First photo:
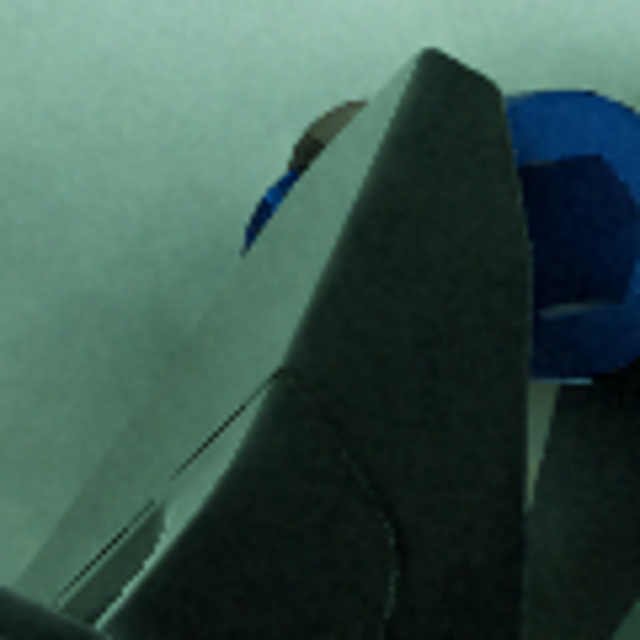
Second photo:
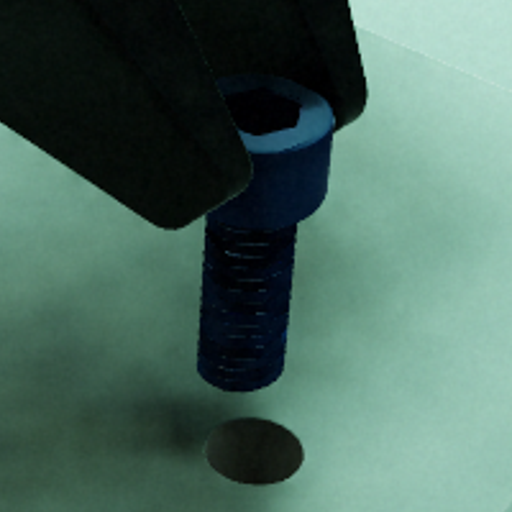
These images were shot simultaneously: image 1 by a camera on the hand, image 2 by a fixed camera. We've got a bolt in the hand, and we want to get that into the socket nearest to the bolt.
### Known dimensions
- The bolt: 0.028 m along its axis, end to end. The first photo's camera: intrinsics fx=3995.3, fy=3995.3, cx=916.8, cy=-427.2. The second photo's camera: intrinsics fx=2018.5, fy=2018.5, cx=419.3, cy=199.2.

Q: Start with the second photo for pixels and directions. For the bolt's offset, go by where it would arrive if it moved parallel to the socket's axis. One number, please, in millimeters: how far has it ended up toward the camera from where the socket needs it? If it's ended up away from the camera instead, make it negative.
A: -5.5 mm
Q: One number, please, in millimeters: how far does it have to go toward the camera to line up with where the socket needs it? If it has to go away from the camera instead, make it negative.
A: +5.5 mm
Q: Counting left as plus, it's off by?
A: 2.2 mm
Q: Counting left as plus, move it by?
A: -2.2 mm
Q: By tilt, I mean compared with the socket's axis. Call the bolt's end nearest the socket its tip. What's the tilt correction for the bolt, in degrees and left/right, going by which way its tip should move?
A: 1.9° left
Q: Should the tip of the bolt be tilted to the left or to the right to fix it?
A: The tip should be tilted to the left.
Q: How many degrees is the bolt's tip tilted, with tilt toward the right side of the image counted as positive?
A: 1.9°
